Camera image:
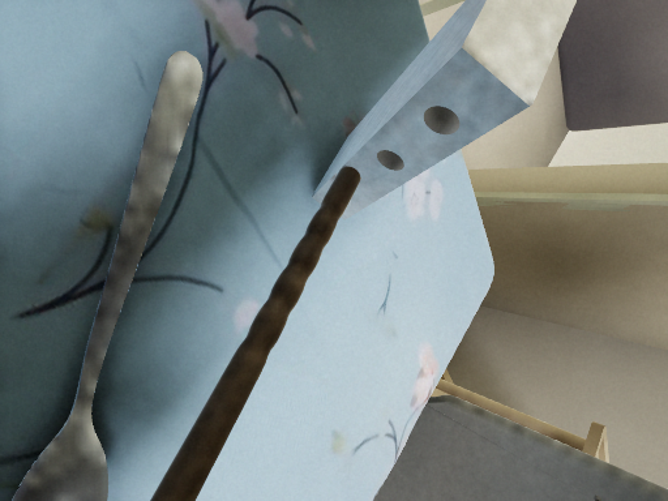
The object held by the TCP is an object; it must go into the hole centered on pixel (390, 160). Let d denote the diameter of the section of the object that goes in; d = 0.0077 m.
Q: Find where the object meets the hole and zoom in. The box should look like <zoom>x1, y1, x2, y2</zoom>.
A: <zoom>300, 130, 440, 270</zoom>
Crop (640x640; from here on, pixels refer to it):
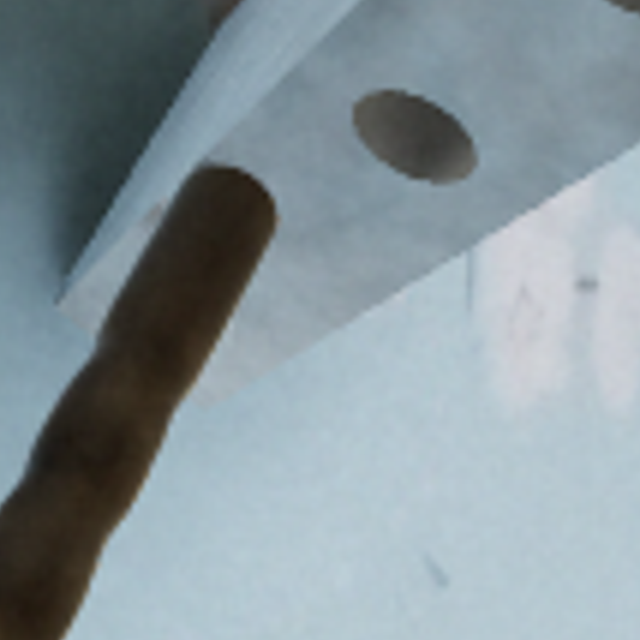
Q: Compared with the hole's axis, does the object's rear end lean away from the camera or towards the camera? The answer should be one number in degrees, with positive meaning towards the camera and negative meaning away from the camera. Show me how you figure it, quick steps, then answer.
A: If it were straight, the object would be seen about 61° from end-on
It's seen about 48° from end-on
Its rear end leans 61 - 48 = 13° towards the camera, so its leading end points away from the camera
So: 13
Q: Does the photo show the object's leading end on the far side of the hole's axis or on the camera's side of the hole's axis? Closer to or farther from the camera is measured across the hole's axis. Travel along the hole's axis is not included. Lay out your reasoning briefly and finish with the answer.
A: Leading end at x=232, y=199, hole at x=413, y=138
Gap along the axis ≈ 8.9 mm
Pushed straight in, it lands at x=286, y=105
Its miss has a component of 34.9 px away from the camera
Scale that way ≈ 7.76 px/mm
Offset = 34.9 / 7.76 = 4.5 mm
So: far side
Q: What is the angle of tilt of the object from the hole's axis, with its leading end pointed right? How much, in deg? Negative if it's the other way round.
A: -2
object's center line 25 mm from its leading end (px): x=92, y=455
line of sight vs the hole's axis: 57°
